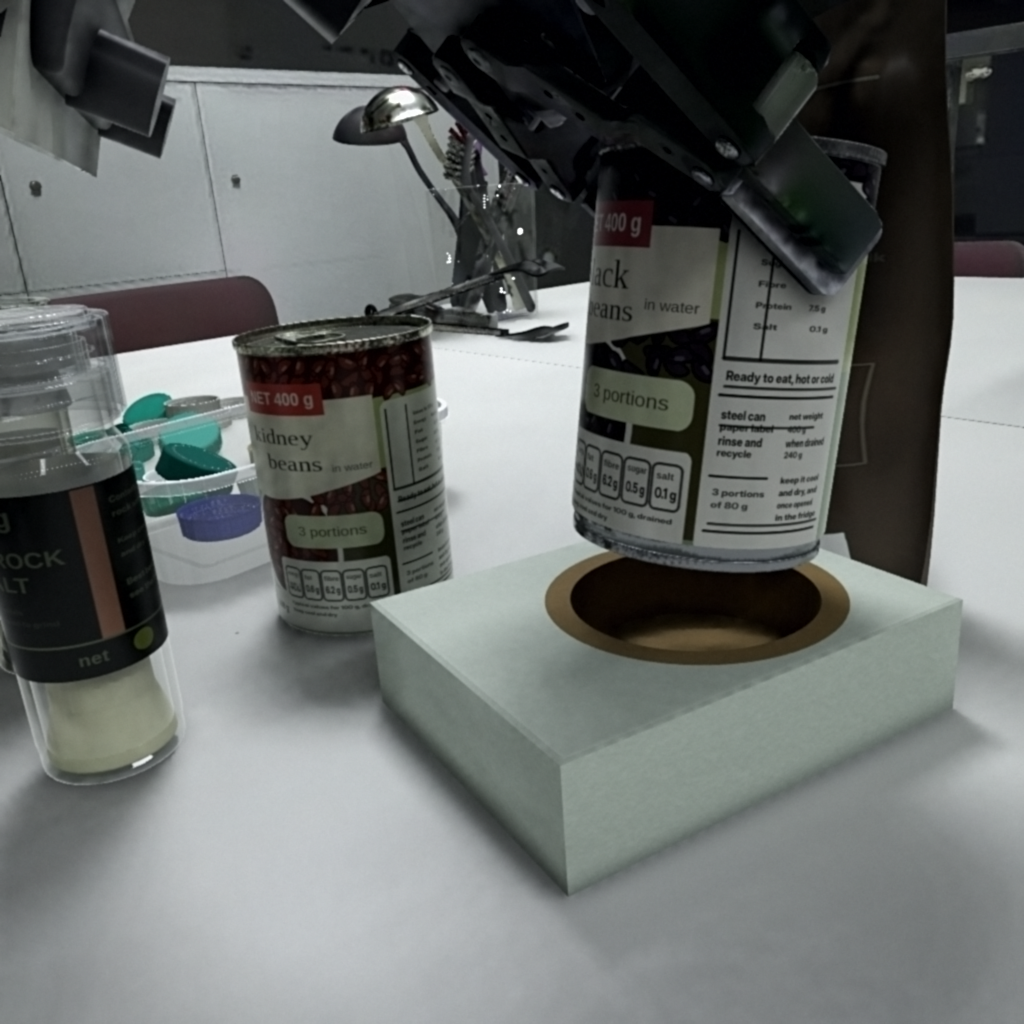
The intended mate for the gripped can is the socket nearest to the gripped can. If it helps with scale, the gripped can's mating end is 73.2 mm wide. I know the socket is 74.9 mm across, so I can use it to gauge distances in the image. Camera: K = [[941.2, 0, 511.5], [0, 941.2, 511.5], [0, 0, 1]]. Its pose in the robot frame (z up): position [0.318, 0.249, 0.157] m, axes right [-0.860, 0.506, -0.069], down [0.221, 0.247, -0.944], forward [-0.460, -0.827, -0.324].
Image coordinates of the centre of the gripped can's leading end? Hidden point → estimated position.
[693, 533]
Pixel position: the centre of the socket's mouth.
[692, 593]
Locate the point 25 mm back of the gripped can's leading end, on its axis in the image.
[702, 450]
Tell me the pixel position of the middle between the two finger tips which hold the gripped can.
[775, 275]
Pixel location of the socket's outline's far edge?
[692, 548]
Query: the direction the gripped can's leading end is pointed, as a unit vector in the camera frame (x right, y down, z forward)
[-0.06, 0.96, 0.26]
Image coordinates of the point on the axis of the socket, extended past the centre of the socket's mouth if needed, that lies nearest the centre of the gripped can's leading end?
[692, 531]
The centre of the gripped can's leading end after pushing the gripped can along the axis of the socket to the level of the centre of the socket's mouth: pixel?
[693, 595]
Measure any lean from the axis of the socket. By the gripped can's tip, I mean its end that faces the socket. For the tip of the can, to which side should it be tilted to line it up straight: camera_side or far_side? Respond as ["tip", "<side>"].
["tip", "far_side"]
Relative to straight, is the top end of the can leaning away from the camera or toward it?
It leans 5 degrees away from the camera.
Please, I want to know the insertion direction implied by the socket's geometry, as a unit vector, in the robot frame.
[0.00, 0.00, -1.00]
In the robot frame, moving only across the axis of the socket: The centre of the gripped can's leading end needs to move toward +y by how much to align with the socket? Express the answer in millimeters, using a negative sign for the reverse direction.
-1.1
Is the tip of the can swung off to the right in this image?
No.
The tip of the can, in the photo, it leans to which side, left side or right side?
left
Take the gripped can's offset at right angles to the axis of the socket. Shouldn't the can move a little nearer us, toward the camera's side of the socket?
No
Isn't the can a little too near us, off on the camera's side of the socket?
Yes
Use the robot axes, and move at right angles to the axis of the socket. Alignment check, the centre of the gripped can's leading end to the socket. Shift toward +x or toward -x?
-x
